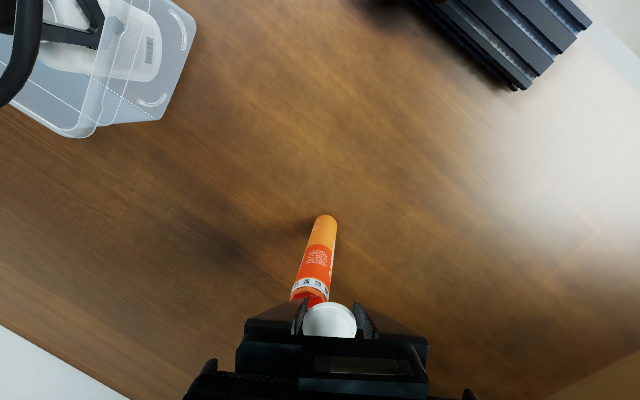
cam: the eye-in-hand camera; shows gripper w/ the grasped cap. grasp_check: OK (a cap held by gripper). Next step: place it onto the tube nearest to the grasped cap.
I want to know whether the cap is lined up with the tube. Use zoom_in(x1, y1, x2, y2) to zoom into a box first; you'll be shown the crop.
zoom_in(240, 230, 410, 400)
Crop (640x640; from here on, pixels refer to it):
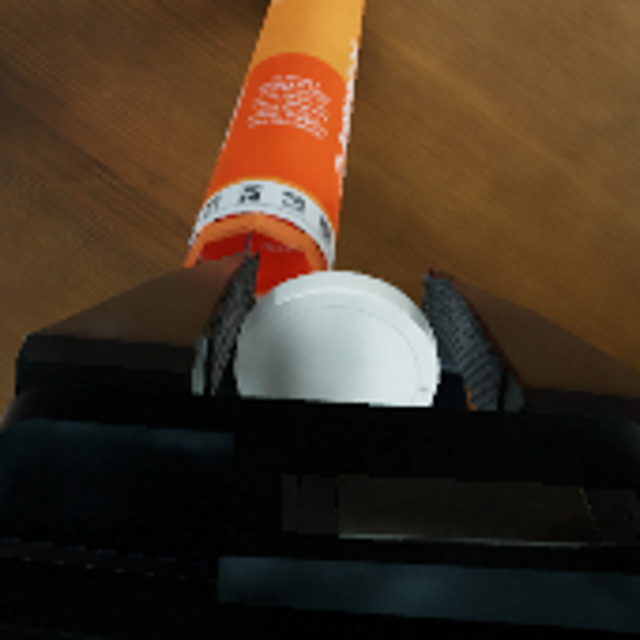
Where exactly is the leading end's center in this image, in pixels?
[336, 352]
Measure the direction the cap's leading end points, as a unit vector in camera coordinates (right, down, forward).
[0.04, -0.29, 0.96]
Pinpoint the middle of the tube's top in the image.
[254, 287]
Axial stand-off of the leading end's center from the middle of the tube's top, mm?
12 mm
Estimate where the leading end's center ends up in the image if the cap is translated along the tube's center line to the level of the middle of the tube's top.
[341, 302]
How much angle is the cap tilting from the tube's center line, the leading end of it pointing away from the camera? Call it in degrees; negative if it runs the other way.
2.9
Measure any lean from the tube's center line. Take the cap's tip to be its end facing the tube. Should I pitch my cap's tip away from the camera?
No.
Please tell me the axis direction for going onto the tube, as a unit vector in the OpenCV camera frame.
[0.12, -0.33, 0.94]
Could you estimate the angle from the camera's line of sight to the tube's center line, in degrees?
43.3°
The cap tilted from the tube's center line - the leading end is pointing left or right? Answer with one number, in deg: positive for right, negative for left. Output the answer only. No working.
-4.3
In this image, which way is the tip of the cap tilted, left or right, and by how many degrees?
Left, 4.3 degrees
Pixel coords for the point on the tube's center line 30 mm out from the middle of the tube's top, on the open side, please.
[222, 428]
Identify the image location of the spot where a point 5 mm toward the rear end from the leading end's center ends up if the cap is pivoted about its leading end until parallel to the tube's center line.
[333, 376]
